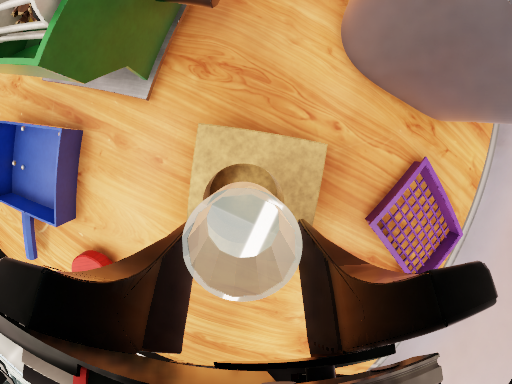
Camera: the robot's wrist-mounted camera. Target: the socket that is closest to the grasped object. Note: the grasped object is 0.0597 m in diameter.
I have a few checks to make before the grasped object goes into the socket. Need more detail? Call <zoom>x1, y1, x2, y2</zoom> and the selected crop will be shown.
<zoom>140, 130, 340, 330</zoom>
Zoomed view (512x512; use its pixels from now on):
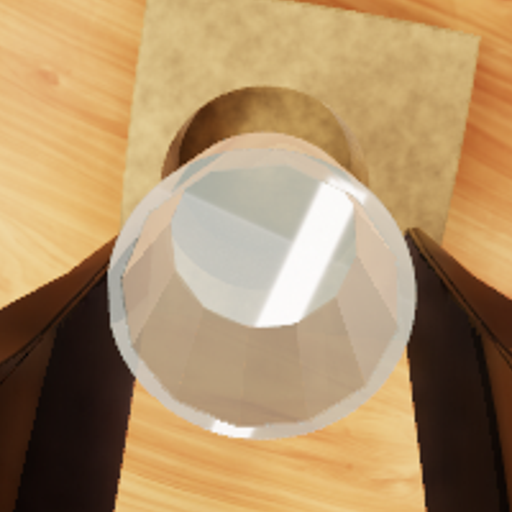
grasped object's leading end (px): (264, 233)
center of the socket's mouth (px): (264, 191)
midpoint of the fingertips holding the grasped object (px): (263, 220)
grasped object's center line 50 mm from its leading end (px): (261, 281)
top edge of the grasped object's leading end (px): (263, 132)
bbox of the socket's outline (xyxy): [160, 86, 368, 289]
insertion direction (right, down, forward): [-0.06, -0.16, 0.99]
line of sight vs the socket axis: 13 degrees
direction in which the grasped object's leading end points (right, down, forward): [-0.04, -0.09, 1.00]
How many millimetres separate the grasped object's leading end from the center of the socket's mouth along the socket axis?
Can't tell exactly from nearly end-on: about 1 to 20 mm. A look from the side would help.
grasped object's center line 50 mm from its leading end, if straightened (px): (264, 298)
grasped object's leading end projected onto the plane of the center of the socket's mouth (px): (264, 228)
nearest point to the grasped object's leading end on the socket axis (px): (265, 195)
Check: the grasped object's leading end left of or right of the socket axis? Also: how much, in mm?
0 mm
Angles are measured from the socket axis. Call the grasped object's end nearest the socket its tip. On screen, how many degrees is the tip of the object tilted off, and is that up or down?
4°, down
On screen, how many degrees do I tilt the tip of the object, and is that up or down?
4°, up
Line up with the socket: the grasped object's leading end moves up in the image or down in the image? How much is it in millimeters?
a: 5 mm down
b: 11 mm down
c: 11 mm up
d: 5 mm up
c
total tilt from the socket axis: 4 degrees
